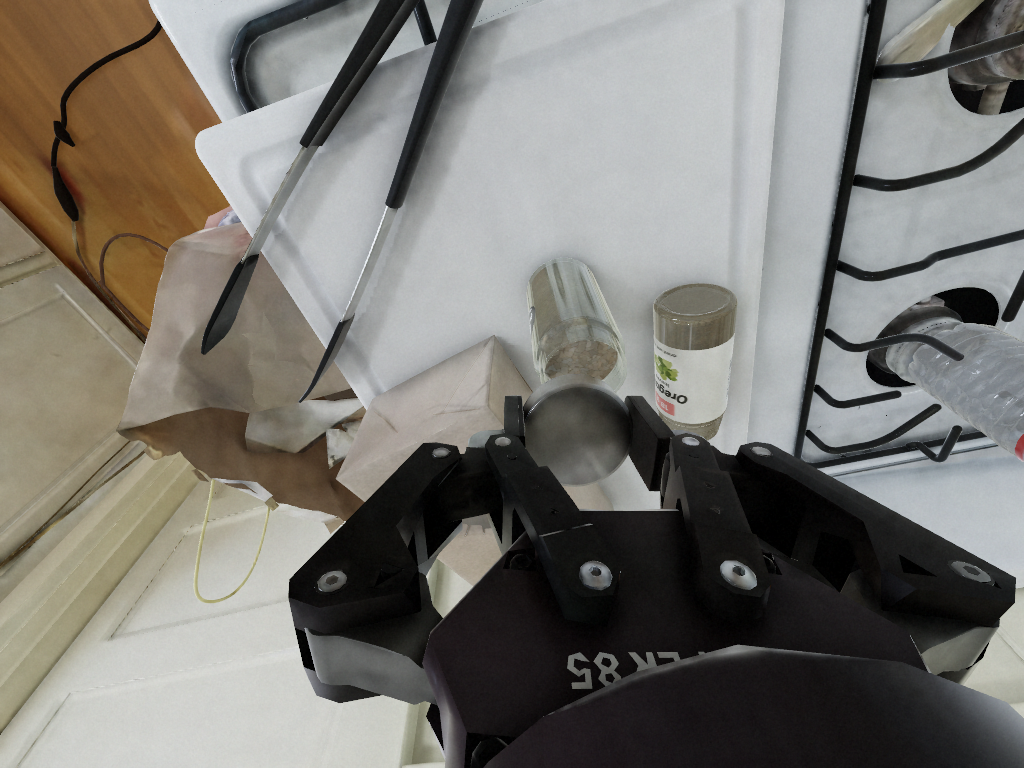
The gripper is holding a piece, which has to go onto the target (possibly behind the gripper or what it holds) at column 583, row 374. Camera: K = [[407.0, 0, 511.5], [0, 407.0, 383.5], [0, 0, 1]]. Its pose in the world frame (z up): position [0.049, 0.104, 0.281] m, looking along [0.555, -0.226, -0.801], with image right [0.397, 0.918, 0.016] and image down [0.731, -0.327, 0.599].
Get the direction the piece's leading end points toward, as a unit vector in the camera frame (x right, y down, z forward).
[-0.03, -0.29, 0.96]
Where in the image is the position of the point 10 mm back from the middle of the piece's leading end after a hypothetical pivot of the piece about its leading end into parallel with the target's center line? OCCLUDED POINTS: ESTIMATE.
[575, 441]
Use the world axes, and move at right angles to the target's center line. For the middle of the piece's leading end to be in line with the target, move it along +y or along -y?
+y
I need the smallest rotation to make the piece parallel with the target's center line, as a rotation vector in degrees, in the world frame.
[9, 18, 0]
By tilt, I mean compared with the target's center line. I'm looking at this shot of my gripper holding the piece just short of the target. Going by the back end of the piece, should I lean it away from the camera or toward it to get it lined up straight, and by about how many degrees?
Away from the camera, 19°
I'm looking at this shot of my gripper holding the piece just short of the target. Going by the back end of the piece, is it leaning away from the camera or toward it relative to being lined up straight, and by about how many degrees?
Toward the camera, 19°
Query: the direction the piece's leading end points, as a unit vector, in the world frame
[0.31, -0.15, -0.94]
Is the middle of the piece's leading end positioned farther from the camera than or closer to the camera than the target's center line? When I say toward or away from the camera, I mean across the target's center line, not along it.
Farther
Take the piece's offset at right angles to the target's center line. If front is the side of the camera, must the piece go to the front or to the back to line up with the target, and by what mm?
To the front, 8.2 mm.
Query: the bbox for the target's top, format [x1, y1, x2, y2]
[539, 336, 627, 407]
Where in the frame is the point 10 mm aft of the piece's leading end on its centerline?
[576, 434]
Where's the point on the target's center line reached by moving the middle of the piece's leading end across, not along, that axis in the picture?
[592, 405]
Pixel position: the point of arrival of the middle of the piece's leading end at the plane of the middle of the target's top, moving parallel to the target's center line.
[566, 393]
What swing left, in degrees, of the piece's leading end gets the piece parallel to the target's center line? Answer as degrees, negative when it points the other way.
-6
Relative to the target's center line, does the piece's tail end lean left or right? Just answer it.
Right
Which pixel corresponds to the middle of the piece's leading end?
[572, 424]
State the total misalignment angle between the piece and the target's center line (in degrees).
20 deg
